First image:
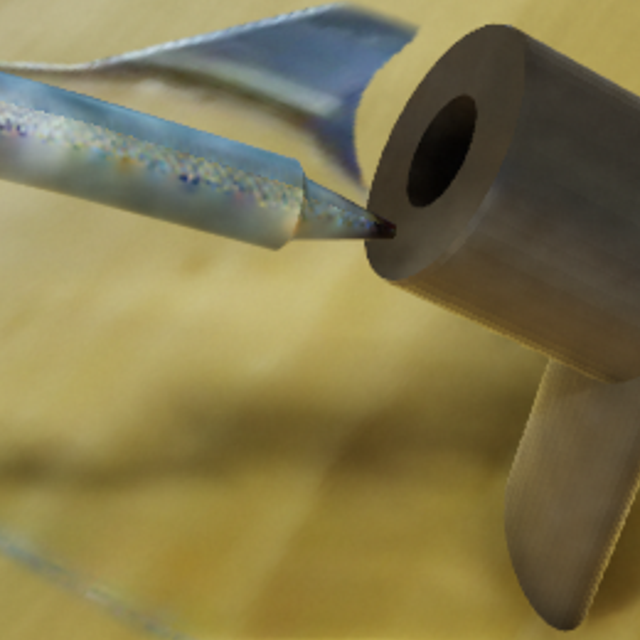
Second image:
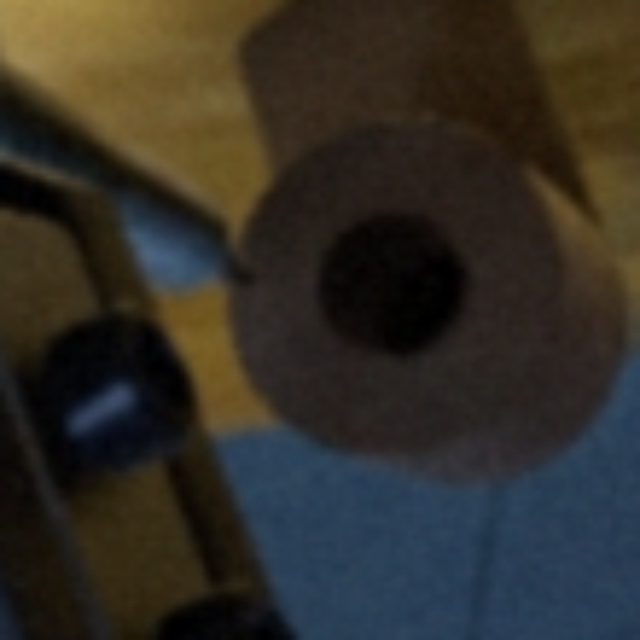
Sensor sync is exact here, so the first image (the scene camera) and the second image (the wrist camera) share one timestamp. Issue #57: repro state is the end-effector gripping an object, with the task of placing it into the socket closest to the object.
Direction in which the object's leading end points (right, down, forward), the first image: [0.85, 0.17, 0.50]
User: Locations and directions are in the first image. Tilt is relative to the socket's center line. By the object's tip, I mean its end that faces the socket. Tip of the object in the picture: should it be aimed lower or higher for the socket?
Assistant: lower
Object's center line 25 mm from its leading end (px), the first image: (64, 156)
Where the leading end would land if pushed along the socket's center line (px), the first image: (423, 245)
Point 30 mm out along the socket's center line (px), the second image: (233, 193)
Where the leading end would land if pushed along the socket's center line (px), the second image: (261, 285)
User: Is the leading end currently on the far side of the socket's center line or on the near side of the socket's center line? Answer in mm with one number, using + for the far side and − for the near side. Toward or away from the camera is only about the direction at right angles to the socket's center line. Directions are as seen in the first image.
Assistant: -4.6
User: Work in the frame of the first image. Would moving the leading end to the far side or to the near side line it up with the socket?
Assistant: Far side
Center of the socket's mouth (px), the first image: (441, 151)
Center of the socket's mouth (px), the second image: (390, 284)
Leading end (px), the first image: (396, 232)
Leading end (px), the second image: (249, 279)
